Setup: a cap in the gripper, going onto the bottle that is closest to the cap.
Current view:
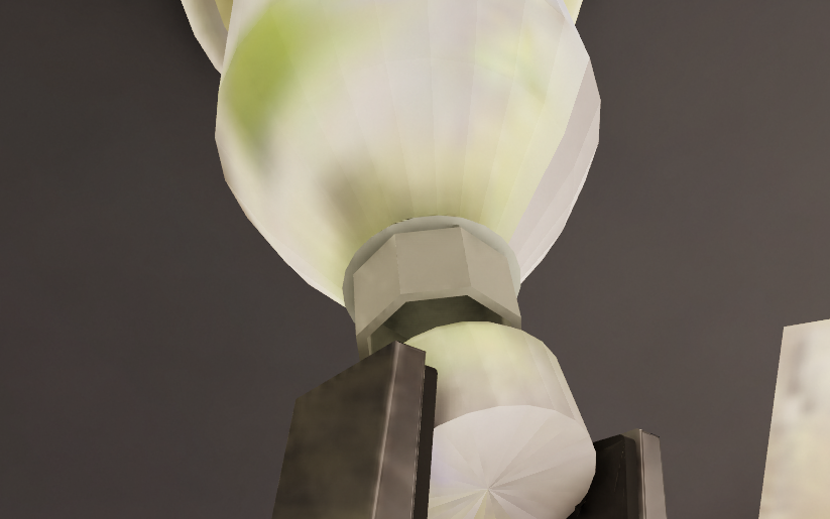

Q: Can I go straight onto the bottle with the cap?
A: Not yet. Swing the cap's back end 8.0° left, pivoting on its leading end. Shift the cap 1.2 mm left and 4.9 mm closer to the camera. Then guide it straight on.
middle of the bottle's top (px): [439, 351]
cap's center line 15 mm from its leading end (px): [484, 480]
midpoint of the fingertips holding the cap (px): [480, 425]
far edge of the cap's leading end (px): [464, 463]
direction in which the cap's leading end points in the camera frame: [-0.25, -0.57, 0.78]
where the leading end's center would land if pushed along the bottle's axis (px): [452, 375]
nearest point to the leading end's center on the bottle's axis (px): [442, 372]
